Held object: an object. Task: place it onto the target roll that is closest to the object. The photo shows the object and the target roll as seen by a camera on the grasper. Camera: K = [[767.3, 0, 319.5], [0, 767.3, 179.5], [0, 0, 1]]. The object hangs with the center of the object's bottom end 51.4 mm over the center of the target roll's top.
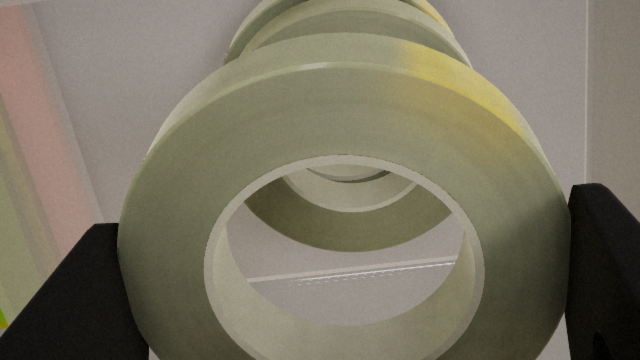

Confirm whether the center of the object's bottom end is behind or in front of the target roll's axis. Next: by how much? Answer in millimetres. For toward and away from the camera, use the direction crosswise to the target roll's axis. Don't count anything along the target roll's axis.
11.9 mm in front
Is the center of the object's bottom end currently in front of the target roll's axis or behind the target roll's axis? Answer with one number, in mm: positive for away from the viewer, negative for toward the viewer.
-11.9
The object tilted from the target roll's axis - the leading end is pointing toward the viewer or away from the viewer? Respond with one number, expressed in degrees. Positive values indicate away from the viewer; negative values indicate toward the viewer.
0
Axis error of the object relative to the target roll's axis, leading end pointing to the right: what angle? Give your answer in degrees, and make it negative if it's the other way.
1
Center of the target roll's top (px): (352, 141)
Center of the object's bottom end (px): (344, 232)
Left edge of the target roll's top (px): (217, 143)
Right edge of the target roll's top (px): (489, 138)
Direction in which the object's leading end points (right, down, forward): [0.04, -0.47, 0.88]
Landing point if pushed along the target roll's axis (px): (343, 82)
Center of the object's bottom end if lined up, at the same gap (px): (357, 307)
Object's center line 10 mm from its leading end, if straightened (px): (344, 278)
